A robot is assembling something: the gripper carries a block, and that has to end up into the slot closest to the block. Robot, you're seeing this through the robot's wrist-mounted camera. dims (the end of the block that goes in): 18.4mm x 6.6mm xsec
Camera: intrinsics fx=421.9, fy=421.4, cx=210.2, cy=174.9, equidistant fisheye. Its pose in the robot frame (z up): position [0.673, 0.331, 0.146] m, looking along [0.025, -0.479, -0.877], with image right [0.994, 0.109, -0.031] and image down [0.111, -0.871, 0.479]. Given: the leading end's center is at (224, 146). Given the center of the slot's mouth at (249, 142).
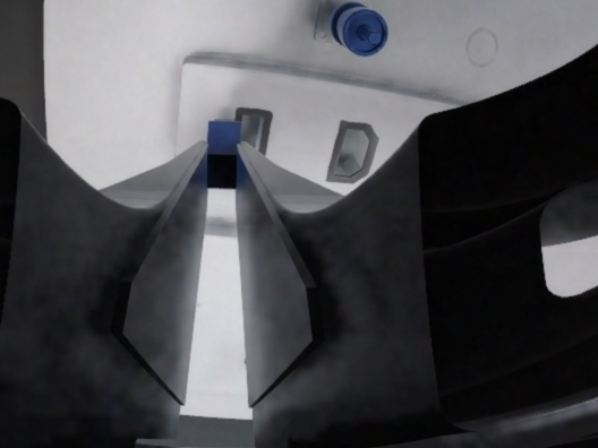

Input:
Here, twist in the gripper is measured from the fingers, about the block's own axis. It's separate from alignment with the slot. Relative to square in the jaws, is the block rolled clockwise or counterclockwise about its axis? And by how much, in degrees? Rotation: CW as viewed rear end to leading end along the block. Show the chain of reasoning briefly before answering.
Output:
Across its leading end, its midline runs from (214, 146) to (234, 146)
Square in the fingers, that would run from (214, 146) to (234, 146)
So it's rolled about 0°
Final answer: 0°

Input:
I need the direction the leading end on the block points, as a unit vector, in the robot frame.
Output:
[0.03, -0.17, -0.99]

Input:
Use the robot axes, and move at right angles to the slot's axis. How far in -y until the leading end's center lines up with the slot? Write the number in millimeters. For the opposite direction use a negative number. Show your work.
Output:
Move right ≈ 8.5 mm, along [0.98, 0.19, 0.00]
Move away from the camera ≈ 1.2 mm, along [0.19, -0.98, 0.00]
y: 8.5 × 0.19 + 1.2 × -0.98 = 0.4 mm
Final answer: -0.4

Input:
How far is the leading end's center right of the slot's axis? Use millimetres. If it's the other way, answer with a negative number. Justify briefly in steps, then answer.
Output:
Leading end at (224, 146), slot at (249, 142)
Gap along the axis ≈ 4.5 mm
Pushed straight in, it lands at (224, 140)
Its miss has a component of 25.3 px left
Scale that way ≈ 2.96 px/mm
Offset = 25.3 / 2.96 = 8.5 mm
Final answer: -8.5

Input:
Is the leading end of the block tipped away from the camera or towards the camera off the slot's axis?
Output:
Away

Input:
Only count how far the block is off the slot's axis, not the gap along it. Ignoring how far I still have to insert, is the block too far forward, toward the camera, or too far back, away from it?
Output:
It's too far forward.

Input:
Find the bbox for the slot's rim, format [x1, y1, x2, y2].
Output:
[234, 114, 265, 169]

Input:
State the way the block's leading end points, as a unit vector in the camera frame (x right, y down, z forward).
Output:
[0.04, -0.32, 0.95]

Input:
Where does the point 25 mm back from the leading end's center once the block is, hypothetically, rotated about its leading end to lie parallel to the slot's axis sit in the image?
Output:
(223, 184)
